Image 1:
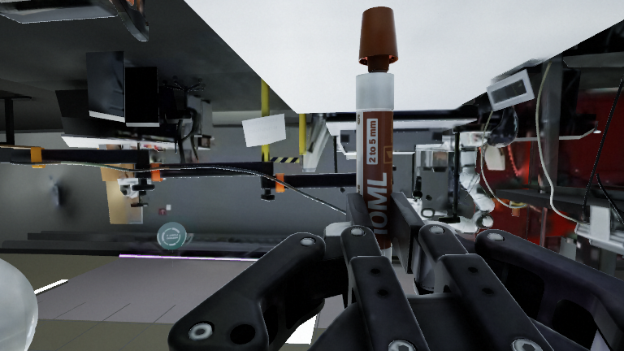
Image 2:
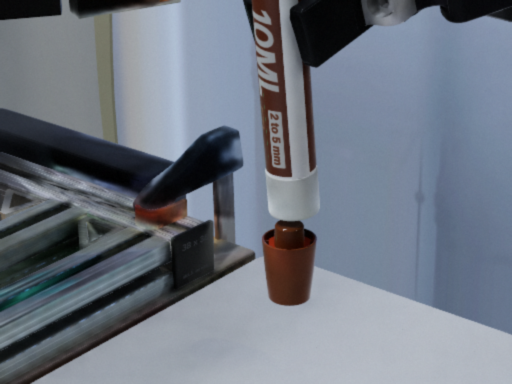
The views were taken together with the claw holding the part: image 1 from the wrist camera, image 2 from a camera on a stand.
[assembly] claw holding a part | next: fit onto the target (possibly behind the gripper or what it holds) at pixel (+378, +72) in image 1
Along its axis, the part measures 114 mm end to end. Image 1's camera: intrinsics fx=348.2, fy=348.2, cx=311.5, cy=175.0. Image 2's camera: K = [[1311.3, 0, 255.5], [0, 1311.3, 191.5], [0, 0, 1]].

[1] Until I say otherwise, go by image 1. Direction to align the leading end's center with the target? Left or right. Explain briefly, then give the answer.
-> Leading end at [374, 75], target at [378, 72]
Gap along the axis ≈ 3.0 mm
Pushed straight on, it lands at [374, 69]
Its miss has a component of 3.6 px left
Scale that way ≈ 2.15 px/mm
Offset = 3.6 / 2.15 = 1.7 mm
Answer: right
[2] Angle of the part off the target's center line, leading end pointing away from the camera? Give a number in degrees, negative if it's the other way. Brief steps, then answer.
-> If it were straight, the part would be seen about 76° from end-on
It's seen about 82° from end-on
Its back end leans 82 - 76 = 6° farther from the camera, so its leading end points closer to the camera
Answer: -6
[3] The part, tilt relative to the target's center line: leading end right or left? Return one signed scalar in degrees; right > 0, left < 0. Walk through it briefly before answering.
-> Leading end at [374, 75]
50 mm back along its center line: [374, 181]
If it were straight, that would be at [375, 182]
The difference has a component of 1.6 px left
At about 2.13 px/mm, that's 1.6 / 2.13 = 0.8 mm
Its back end leans asin(0.8 / 50) = 1° that way, so its leading end points right
Answer: 1
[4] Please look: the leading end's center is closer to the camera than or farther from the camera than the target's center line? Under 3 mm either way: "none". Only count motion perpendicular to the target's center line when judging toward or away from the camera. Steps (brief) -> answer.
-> Image 1: leading end at [374, 75], target at [378, 72]
Image 2: leading end at [294, 209], target at [289, 223]
Let g be the gap along the axis, d the offset away from image 1's camera, and s the offset to the right in image 1
s ≈ -1.7 mm
In image 1 it looks 1.4 mm out along the axis: 0.97 g + 0.25 d = 1.4
In image 2 it looks 5.1 mm out along the axis: 0.91 g - 0.35 d - 0.24 s = 5.1
Solving: g = 2.9 mm, d = -5.8 mm
Answer: closer
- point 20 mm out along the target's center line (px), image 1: [378, 113]
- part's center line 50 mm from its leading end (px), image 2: [284, 75]
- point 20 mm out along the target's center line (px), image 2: [289, 170]
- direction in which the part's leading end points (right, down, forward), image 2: [0.08, 0.88, 0.46]
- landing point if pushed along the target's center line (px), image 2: [294, 216]
